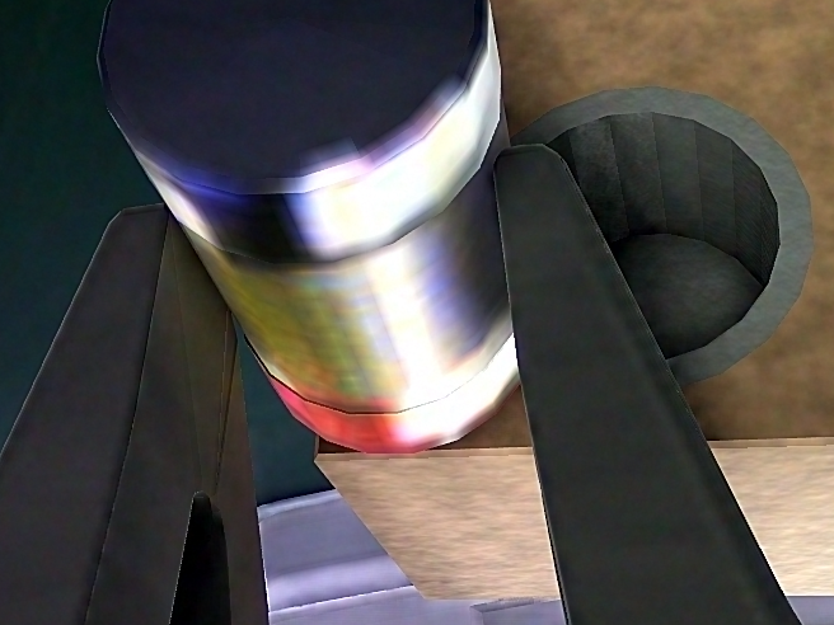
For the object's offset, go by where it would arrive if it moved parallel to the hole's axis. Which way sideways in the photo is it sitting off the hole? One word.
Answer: left
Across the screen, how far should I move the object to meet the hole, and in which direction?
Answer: 16.9 mm to the right
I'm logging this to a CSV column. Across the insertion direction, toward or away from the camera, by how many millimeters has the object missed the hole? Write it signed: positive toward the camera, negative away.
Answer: 2.0
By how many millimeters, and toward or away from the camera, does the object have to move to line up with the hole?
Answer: 2.0 mm away from the camera.
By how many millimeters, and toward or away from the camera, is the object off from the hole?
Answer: 2.0 mm toward the camera.
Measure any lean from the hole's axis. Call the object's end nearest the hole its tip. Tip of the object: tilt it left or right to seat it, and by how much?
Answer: Right by 4°
